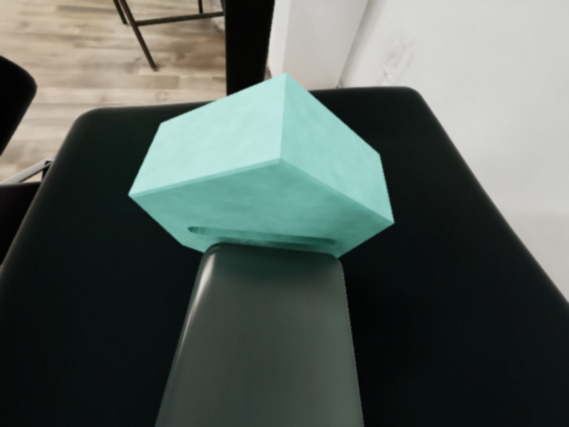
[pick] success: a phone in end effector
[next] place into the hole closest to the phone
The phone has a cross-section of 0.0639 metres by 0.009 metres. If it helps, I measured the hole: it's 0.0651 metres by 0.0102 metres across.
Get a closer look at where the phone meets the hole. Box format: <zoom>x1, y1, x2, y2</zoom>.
<zoom>70, 87, 410, 427</zoom>
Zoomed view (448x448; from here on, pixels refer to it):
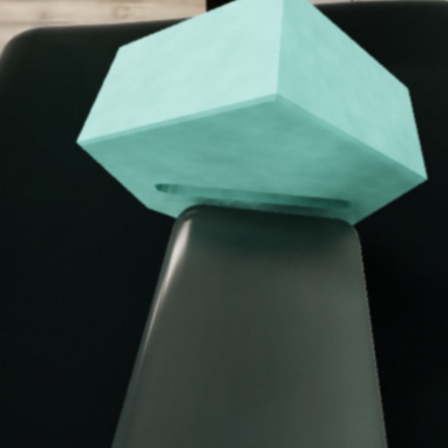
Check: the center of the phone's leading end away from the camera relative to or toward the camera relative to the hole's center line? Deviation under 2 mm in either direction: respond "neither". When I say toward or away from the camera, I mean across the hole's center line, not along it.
Away
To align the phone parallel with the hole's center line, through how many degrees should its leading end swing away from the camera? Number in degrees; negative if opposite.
-8
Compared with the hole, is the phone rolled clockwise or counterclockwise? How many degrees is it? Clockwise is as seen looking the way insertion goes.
1° clockwise
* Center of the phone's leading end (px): (271, 212)
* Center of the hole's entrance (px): (258, 197)
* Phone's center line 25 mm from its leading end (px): (267, 287)
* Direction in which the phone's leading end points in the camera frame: [0.03, -0.83, 0.56]
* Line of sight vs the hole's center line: 71°
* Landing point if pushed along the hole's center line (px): (272, 207)
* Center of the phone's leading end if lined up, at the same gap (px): (257, 203)
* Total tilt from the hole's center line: 8°
